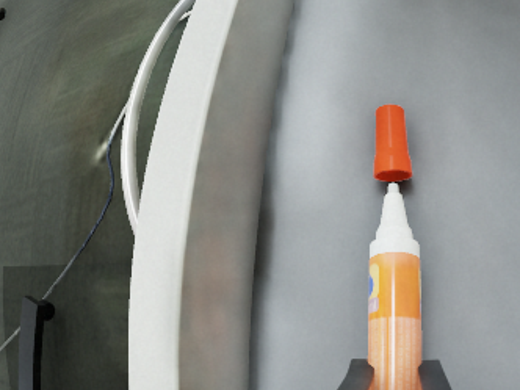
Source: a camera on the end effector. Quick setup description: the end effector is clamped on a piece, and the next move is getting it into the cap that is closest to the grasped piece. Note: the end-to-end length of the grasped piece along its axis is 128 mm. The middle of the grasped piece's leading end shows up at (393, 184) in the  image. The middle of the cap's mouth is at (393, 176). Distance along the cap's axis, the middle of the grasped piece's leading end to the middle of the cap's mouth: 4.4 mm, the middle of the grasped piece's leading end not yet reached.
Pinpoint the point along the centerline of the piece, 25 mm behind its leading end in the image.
(394, 250)

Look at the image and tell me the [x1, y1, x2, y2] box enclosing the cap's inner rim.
[375, 170, 410, 181]

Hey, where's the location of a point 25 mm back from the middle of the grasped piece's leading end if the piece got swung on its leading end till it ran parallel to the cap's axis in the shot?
(395, 255)

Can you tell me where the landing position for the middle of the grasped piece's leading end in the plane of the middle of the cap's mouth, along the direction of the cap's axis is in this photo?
(392, 172)

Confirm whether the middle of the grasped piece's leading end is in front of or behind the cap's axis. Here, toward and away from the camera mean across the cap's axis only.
in front

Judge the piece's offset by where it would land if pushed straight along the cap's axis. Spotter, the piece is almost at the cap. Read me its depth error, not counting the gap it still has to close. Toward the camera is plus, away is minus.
+4.4 mm

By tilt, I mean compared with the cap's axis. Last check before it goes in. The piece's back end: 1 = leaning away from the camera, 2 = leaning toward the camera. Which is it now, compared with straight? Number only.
2

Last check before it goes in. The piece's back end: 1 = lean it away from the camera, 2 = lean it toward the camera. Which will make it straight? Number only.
1

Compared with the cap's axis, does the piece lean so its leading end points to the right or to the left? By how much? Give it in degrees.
0.9 deg right

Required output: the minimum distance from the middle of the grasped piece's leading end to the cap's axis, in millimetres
4.4
